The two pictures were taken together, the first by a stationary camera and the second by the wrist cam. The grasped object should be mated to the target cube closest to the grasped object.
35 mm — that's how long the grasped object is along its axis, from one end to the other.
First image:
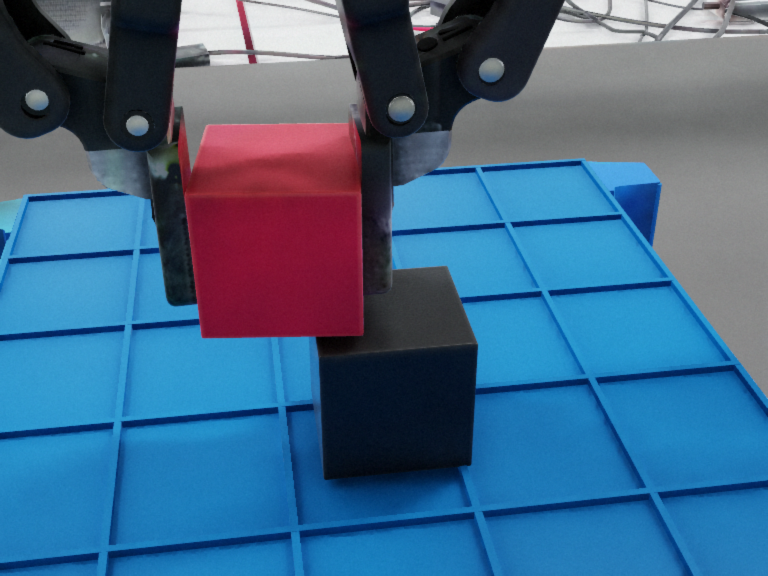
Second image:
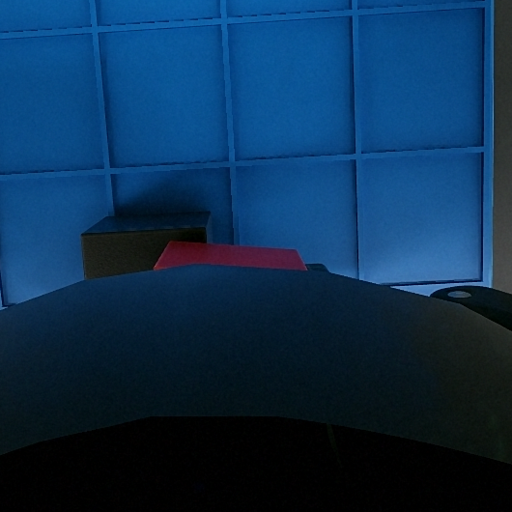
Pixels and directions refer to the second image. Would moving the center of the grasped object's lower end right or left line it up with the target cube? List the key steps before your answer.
Leading end at (229, 306), target cube at (147, 292)
Gap along the axis ≈ 2.6 mm
Pushed straight on, it lands at (229, 304)
Its miss has a component of 82.0 px right
Scale that way ≈ 3.57 px/mm
Offset = 82.0 / 3.57 = 23.0 mm
Answer: Left
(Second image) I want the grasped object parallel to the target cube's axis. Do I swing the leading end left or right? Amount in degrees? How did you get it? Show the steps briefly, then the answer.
Leading end at (229, 306)
10 mm back along its center line: (228, 317)
If it were straight, that would be at (228, 317)
The difference has a component of 0.0 px right
At about 3.83 px/mm, that's 0.0 / 3.83 = 0.0 mm
Its rear end leans asin(0.0 / 10) = 0° that way
Answer: 0°
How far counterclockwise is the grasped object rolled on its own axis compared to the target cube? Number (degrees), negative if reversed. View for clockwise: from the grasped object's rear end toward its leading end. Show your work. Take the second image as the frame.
Across its leading end, its midline runs from (165, 302) to (292, 311)
Matched to the target cube, that would run from (166, 310) to (292, 303)
So it's rolled about 7° clockwise
Answer: -7
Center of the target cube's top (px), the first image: (387, 307)
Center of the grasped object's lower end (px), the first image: (287, 294)
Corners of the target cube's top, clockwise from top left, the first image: (304, 274), (448, 264), (479, 344), (318, 357)
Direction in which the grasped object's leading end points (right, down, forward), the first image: [0.00, 0.85, 0.53]
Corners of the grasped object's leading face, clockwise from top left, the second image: (169, 240), (297, 249), (287, 371), (162, 363)
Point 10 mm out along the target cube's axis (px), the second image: (142, 301)
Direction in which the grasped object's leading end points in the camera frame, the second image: [0.02, -0.15, 0.99]
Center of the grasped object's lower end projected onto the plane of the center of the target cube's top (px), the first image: (287, 304)
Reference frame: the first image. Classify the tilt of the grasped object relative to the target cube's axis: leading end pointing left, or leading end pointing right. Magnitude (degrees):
0°
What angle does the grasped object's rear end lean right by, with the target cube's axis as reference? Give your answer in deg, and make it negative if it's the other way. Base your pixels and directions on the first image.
0
